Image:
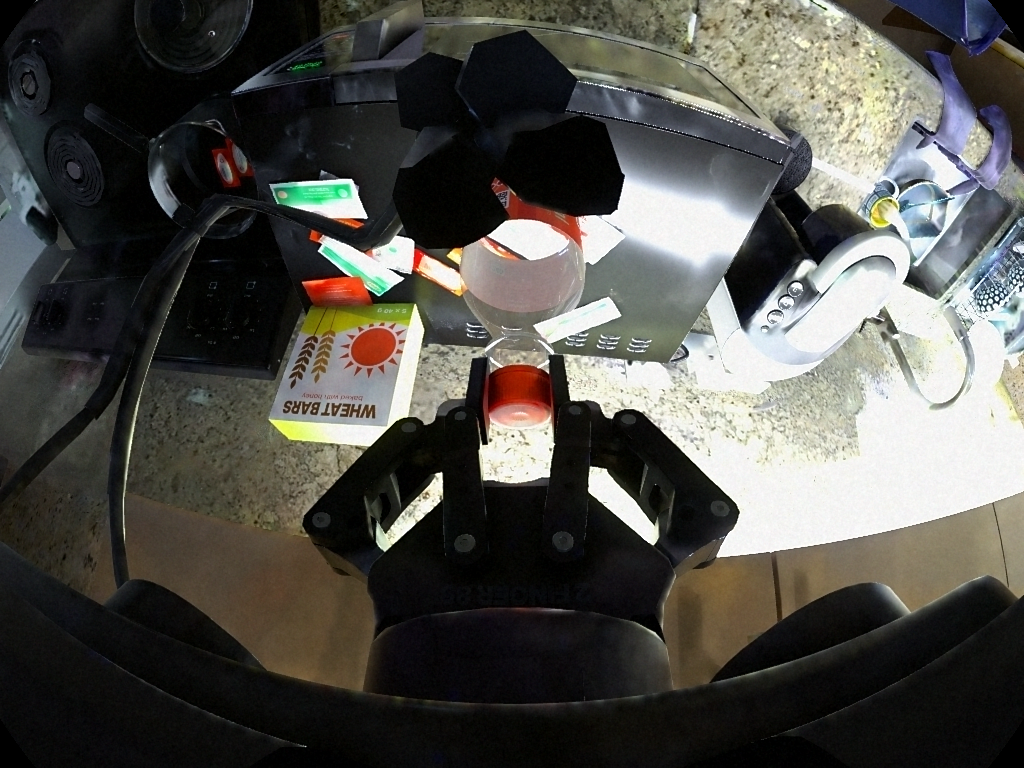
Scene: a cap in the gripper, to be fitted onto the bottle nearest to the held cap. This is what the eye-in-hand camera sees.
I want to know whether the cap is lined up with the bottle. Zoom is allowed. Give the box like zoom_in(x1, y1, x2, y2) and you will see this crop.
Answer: zoom_in(430, 310, 570, 450)
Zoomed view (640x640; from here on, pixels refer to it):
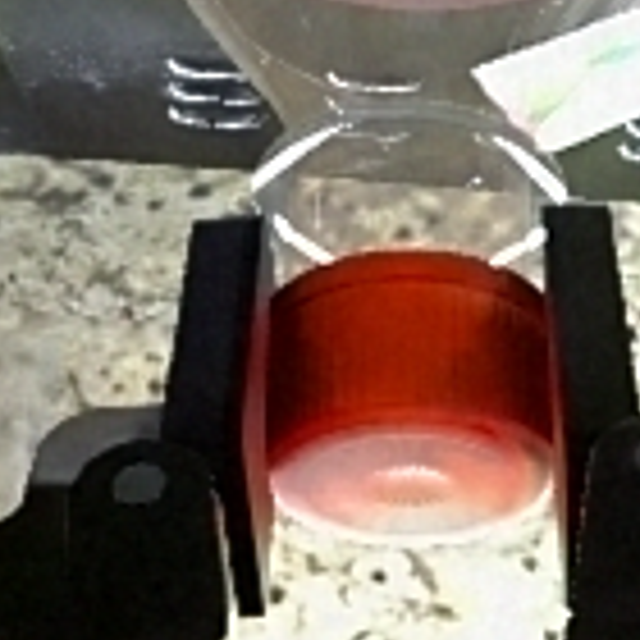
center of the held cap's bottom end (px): x=409, y=332
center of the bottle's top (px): x=409, y=210
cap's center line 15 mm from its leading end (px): x=409, y=468
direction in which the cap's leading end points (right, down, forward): [0.01, -0.85, 0.52]
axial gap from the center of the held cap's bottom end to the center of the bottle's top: 17.1 mm
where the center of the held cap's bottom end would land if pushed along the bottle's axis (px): x=413, y=192

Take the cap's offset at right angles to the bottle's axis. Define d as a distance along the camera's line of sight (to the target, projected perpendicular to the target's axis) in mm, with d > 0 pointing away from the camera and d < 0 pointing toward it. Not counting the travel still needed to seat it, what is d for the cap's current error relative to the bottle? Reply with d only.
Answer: -3.0

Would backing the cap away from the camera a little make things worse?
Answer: No
